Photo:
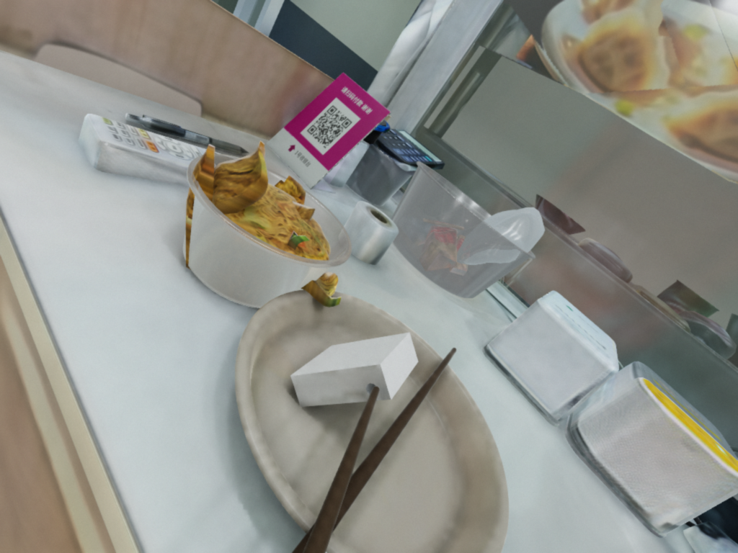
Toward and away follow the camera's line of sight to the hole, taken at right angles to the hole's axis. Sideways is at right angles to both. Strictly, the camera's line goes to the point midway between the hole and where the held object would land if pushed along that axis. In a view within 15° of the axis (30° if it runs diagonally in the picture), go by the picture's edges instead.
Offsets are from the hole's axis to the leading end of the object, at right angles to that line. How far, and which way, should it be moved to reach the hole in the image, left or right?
1.5 mm left
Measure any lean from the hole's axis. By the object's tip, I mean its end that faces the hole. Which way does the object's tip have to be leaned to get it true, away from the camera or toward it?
Toward
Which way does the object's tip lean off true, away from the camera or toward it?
Away
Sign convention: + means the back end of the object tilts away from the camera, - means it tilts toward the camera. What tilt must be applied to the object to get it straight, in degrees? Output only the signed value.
+7
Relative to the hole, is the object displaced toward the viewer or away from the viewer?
Toward the viewer
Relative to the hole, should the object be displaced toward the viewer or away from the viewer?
Away from the viewer
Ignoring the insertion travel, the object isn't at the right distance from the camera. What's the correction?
Move it farther from the camera.
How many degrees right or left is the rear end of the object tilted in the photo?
10° right.
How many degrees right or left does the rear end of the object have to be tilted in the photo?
10° left.
